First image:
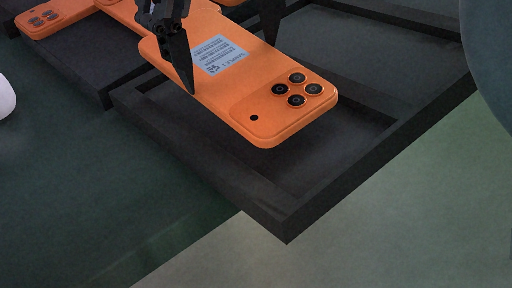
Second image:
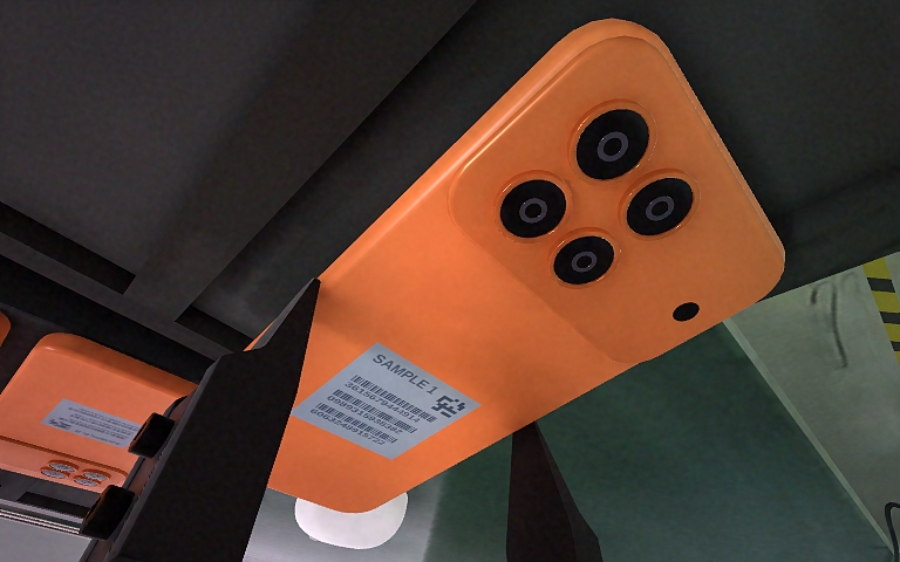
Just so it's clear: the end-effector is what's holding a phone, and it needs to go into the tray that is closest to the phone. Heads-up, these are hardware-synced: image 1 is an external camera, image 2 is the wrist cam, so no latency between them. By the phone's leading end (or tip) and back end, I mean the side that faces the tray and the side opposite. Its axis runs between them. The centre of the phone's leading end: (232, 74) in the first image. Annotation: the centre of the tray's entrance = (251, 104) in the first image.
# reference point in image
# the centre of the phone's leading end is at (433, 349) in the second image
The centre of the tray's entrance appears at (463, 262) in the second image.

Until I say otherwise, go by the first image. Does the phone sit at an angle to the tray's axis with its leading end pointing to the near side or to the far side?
Far side
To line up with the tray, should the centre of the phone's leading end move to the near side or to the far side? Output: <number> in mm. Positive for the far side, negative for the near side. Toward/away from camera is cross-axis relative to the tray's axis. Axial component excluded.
-8.8
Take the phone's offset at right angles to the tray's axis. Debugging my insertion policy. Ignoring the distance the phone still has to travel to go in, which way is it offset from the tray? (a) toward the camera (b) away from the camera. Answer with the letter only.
b
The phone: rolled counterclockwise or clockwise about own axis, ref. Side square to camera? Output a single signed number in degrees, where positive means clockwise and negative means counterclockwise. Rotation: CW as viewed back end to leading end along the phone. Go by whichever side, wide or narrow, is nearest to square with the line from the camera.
-35
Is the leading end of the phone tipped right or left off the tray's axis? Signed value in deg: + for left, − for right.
6
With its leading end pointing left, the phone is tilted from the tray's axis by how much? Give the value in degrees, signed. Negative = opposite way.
6
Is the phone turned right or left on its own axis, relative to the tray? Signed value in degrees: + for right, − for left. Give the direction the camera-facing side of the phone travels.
1
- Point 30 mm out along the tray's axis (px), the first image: (243, 72)
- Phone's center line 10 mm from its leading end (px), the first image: (231, 64)
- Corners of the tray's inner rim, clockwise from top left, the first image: (132, 89), (220, 41), (402, 123), (297, 200)
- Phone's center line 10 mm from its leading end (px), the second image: (433, 377)
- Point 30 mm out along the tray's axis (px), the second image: (455, 344)
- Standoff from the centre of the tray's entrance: 25.1 mm
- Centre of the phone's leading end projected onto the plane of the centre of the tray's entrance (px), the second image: (442, 284)
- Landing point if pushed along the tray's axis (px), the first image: (239, 101)
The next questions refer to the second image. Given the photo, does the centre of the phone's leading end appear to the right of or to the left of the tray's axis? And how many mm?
Left, 5.7 mm
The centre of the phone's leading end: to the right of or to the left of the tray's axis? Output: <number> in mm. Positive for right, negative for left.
-5.7
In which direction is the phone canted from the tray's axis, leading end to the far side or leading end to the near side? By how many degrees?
Far side, 9°
